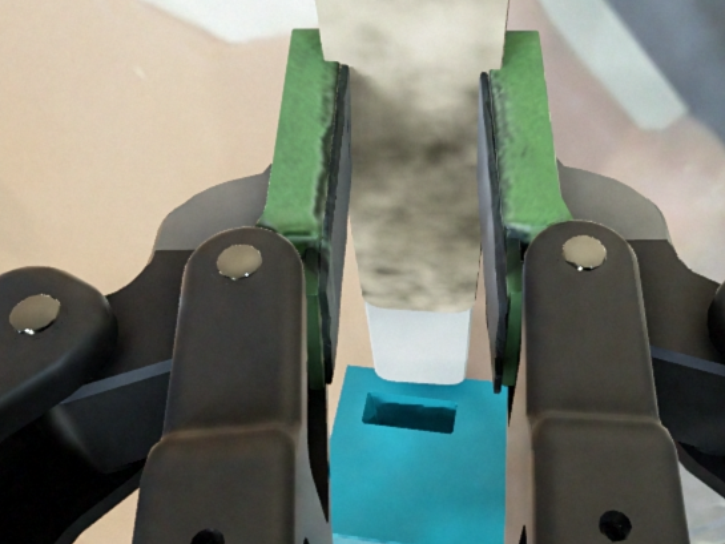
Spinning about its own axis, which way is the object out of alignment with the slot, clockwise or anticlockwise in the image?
It's out anticlockwise.

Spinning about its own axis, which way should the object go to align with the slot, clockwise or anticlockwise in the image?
It should go clockwise.

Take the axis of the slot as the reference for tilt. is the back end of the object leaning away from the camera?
no

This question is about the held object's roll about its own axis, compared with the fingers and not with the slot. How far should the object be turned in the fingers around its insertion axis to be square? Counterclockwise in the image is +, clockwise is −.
5°

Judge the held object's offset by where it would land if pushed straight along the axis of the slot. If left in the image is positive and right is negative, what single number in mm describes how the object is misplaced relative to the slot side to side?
-5.3 mm

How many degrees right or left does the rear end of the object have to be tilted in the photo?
3° left.

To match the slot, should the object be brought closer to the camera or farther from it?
Closer

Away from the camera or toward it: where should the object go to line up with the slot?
Toward it

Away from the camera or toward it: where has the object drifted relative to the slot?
Away from it
